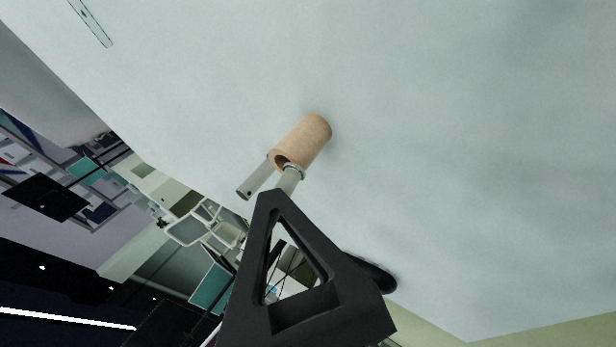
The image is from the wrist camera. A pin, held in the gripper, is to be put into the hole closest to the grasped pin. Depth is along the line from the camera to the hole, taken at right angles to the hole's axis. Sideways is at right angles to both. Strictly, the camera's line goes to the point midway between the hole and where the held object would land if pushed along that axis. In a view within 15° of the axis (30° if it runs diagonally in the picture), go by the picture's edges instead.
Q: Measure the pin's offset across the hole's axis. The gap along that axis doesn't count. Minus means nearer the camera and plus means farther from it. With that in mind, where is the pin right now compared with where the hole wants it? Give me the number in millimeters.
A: -13.8 mm
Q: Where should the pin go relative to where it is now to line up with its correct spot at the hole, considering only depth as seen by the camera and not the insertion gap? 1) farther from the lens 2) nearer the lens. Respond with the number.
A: 1
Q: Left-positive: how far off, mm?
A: -8.7 mm
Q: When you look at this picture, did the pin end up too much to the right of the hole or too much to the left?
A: right
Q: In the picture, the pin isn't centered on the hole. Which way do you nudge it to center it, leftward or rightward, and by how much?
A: Leftward, 8.7 mm
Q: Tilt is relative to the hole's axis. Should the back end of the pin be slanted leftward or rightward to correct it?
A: It should be slanted leftward.
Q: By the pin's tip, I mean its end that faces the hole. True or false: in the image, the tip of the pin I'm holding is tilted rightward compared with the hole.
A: False
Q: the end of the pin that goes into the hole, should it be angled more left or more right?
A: right
